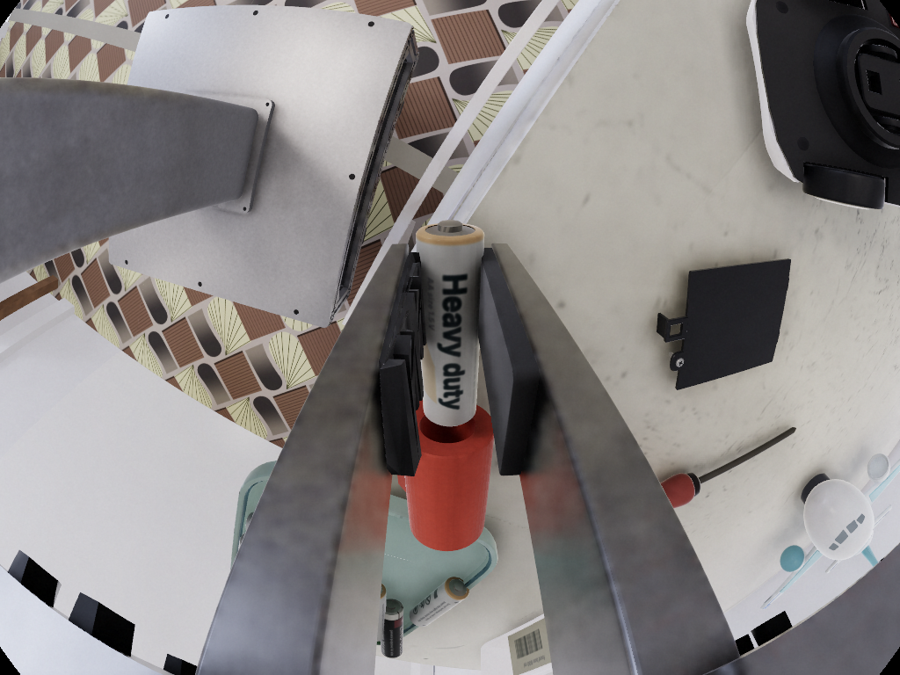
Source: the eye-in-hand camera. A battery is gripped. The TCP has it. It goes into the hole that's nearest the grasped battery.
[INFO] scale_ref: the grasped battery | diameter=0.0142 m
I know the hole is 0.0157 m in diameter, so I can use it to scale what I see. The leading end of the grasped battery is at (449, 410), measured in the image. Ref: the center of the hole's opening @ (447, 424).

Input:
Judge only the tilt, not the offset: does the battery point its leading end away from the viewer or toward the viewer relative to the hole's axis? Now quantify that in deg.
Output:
5° away
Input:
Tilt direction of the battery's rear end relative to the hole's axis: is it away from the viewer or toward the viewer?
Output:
toward
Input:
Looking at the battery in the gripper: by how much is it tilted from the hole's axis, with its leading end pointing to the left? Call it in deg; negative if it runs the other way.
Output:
0
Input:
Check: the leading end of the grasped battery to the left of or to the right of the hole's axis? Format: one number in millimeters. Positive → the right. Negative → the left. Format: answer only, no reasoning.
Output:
0.5
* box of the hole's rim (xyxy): [419, 408, 475, 443]
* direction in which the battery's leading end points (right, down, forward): [0.00, 0.86, 0.51]
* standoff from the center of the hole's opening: 5.1 mm
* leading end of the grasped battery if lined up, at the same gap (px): (447, 410)
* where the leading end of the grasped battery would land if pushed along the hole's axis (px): (449, 425)
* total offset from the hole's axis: 0.6 mm
